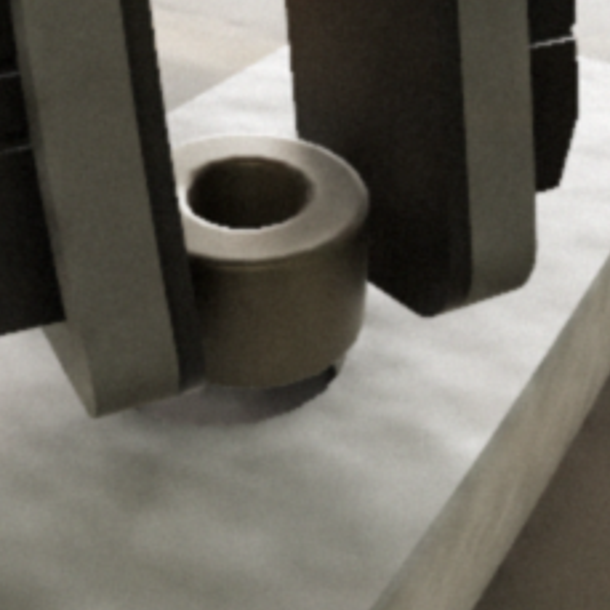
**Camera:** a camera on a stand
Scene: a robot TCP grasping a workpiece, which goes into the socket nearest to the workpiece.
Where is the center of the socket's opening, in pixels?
(212, 332)
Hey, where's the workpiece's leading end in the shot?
(248, 313)
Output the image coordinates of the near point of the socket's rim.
(211, 426)
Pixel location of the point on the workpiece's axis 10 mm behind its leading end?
(245, 199)
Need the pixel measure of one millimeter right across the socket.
13.3
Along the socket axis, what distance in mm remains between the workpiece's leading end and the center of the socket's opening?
2.9 mm
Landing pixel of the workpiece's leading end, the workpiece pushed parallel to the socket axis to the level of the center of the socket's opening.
(248, 343)
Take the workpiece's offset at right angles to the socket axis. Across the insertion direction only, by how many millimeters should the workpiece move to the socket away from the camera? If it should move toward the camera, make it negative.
+1.3 mm
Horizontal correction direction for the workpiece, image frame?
left
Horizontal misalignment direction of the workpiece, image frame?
right
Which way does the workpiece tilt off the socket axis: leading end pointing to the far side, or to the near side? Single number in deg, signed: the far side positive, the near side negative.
1
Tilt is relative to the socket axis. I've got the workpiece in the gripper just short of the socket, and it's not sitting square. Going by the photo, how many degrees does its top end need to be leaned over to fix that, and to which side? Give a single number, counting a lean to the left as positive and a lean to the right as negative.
-2°
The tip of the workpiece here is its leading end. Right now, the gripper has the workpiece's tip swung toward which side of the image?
Right
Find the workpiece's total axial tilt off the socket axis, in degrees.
2°
